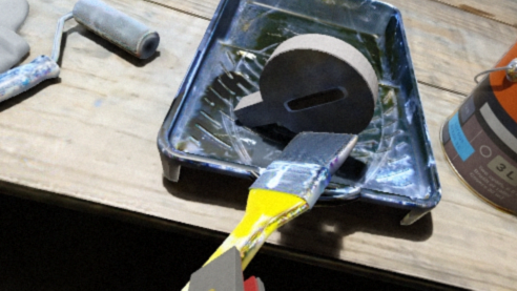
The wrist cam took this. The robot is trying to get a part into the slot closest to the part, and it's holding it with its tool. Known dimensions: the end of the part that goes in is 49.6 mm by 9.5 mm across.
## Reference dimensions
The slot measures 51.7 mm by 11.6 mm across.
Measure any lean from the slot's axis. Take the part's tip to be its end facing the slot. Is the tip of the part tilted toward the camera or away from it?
away
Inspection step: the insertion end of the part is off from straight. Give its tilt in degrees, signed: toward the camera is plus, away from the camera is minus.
-3°
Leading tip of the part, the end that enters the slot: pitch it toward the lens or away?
Toward the lens
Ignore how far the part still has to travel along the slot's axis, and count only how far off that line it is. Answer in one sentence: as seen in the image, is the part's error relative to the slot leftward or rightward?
Its error is rightward.
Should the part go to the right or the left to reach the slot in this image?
The left
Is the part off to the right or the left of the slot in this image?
The right
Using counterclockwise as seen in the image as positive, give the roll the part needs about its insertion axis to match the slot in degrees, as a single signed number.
9
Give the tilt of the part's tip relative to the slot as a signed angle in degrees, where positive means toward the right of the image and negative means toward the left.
+13°
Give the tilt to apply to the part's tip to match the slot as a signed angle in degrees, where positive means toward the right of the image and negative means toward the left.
-13°
